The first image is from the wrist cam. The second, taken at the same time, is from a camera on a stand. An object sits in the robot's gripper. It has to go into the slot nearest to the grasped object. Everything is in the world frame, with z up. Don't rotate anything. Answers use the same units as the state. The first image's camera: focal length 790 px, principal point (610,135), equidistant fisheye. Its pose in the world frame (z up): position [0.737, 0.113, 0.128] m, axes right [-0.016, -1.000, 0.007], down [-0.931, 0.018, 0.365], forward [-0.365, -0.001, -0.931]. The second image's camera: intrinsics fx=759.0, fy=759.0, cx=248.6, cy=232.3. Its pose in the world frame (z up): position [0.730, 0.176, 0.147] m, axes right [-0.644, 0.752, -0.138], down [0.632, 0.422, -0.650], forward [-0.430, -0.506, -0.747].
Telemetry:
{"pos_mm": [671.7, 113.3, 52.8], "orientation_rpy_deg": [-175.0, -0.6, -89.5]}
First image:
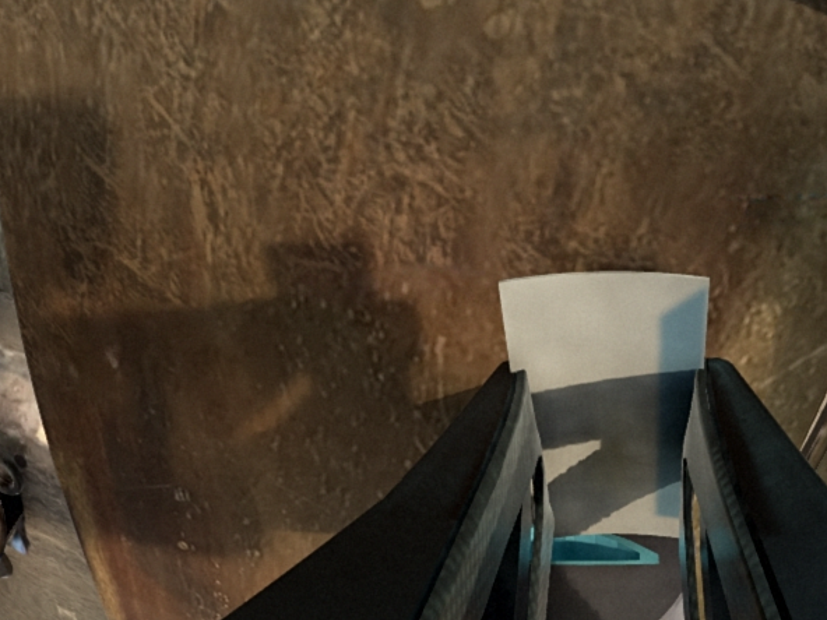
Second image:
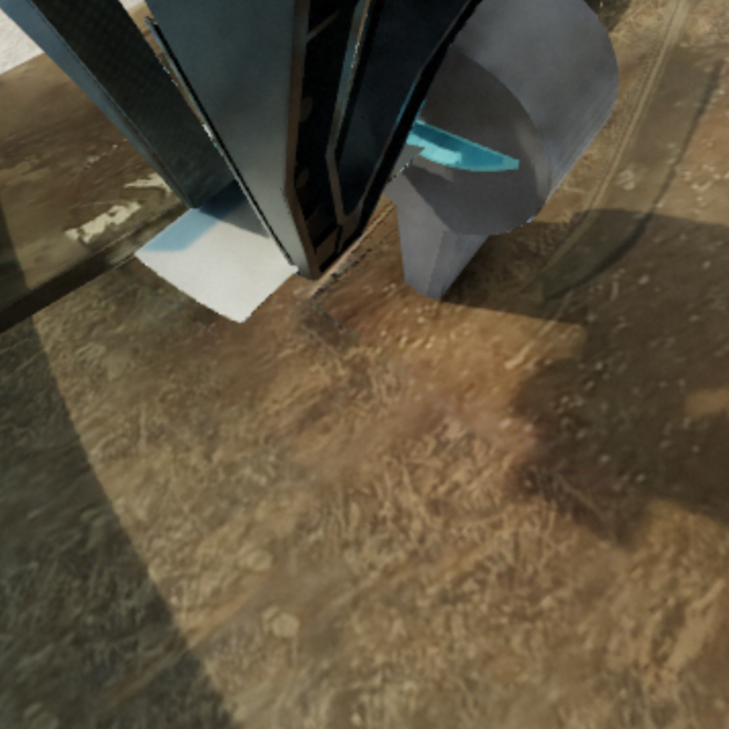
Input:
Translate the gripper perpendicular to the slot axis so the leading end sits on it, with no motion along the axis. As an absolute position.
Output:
[671.6, 123.3, 50.3]

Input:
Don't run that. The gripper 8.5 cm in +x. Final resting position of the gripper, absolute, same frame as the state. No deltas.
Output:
[756.7, 113.3, 52.8]
